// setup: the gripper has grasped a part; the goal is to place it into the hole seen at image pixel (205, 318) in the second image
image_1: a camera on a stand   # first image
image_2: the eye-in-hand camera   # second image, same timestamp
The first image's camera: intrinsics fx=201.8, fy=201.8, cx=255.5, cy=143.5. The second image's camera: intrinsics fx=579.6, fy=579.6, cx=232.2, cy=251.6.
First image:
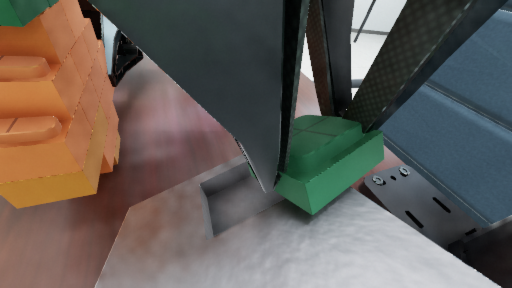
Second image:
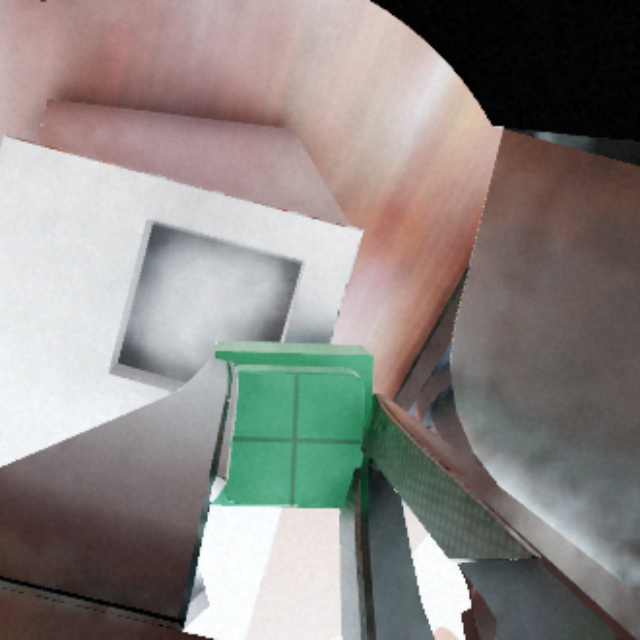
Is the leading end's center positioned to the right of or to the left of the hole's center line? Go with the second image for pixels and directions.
right

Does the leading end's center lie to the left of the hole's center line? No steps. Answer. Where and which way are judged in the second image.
no

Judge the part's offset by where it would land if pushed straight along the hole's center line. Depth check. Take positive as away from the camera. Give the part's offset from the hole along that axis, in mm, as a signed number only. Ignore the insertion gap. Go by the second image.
+17.6

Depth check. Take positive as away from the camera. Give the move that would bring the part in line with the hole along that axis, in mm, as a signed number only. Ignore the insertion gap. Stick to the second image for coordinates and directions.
-17.6

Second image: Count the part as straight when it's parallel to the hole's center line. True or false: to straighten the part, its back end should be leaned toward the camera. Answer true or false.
false

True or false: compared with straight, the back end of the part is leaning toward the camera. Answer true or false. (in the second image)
true

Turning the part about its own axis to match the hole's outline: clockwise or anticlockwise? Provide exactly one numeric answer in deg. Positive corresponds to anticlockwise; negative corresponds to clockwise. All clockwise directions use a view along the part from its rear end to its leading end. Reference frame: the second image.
-13

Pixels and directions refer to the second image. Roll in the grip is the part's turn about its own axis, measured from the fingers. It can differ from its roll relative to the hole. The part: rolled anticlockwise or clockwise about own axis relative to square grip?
anticlockwise
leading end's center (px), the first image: (311, 168)
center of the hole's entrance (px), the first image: (244, 185)
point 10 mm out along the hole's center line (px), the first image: (235, 164)
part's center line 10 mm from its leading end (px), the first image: (305, 141)
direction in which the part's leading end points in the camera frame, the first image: [0.28, 0.89, 0.35]
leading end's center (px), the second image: (286, 415)
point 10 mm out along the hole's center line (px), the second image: (200, 328)
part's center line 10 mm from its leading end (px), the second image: (292, 432)
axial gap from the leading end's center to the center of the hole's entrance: 3.5 mm
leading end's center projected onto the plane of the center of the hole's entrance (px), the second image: (286, 409)
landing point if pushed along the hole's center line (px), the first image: (313, 176)

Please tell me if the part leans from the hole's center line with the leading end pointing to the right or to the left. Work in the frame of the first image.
left
